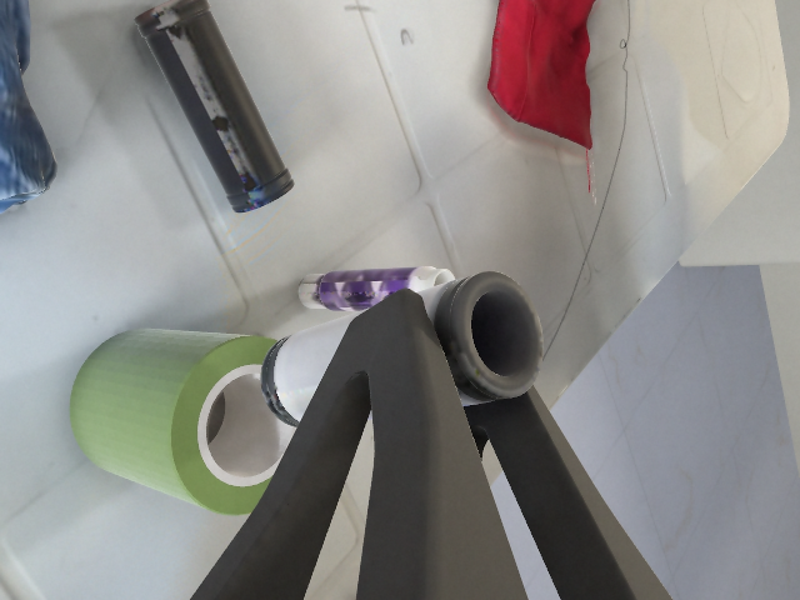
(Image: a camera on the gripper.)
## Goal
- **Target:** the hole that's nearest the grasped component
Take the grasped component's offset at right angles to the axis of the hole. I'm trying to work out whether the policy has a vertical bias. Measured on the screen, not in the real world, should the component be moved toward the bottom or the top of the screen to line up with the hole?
Bottom

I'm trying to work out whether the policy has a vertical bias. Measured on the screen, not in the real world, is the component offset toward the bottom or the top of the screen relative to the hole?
Top

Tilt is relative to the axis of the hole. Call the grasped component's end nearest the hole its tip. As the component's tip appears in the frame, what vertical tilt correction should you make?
Tip tilted up

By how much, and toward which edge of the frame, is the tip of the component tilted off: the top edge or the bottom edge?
11° toward the bottom edge

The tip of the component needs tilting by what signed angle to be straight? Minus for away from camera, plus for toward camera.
+8°
